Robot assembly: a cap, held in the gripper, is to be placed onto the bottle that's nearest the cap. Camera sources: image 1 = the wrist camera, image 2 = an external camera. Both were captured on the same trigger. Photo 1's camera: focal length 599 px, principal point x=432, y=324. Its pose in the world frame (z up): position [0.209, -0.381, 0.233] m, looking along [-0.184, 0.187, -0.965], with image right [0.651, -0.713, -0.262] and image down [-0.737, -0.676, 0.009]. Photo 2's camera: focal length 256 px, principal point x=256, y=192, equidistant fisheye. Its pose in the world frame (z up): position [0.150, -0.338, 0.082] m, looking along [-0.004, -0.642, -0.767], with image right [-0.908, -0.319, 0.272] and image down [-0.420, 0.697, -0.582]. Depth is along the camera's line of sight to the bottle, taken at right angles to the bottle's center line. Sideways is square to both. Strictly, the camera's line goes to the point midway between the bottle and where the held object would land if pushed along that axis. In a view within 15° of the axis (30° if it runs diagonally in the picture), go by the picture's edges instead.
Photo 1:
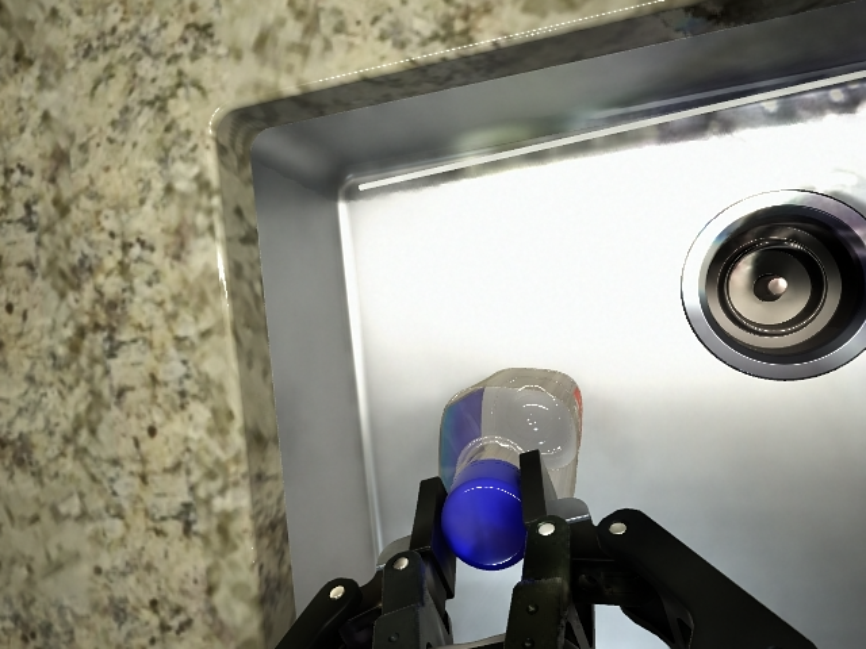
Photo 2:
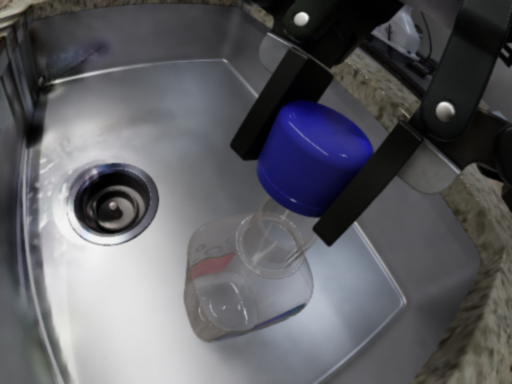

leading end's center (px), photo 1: x=493, y=502
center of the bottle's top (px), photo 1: x=485, y=487
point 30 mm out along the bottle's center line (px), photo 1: x=469, y=512
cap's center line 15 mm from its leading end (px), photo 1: x=489, y=519
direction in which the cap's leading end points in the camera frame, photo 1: [0.18, -0.08, 0.98]
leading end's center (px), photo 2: x=301, y=179
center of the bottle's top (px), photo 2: x=289, y=219
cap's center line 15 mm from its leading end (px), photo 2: x=321, y=144
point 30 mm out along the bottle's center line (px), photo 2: x=329, y=165
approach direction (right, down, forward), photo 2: [-0.27, 0.58, 0.77]
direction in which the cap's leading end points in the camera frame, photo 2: [-0.30, 0.65, 0.69]
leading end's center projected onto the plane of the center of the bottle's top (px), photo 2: x=283, y=206
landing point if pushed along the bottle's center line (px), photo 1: x=500, y=489

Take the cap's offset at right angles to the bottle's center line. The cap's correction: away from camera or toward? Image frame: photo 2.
Toward the camera.

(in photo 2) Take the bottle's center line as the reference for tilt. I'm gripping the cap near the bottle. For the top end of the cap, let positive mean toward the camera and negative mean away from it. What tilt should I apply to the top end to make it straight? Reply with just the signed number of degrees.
6

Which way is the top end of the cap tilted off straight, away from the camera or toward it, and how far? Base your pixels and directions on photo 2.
Away from the camera, 6 degrees

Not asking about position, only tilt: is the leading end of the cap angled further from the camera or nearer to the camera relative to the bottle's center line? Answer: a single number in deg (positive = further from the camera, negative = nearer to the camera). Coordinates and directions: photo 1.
-1
